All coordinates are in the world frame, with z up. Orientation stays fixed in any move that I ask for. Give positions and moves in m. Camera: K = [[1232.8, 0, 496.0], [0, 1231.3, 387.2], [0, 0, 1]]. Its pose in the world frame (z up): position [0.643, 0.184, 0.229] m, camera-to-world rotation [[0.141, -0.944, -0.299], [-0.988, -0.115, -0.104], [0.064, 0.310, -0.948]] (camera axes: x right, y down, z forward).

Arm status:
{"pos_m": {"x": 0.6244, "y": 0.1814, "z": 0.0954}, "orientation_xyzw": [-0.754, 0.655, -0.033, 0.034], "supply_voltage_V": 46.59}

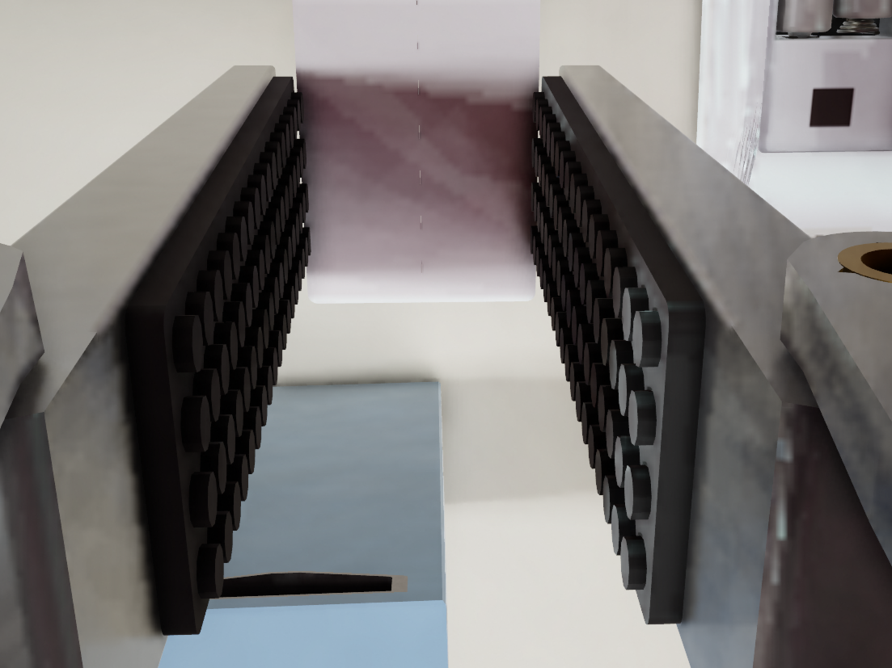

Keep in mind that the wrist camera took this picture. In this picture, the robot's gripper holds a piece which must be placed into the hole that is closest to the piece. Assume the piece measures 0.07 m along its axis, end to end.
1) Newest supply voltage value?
46.59 V

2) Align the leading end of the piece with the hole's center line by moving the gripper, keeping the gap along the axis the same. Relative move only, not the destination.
{"x": -0.0030, "y": 0.0190, "z": -0.0091}
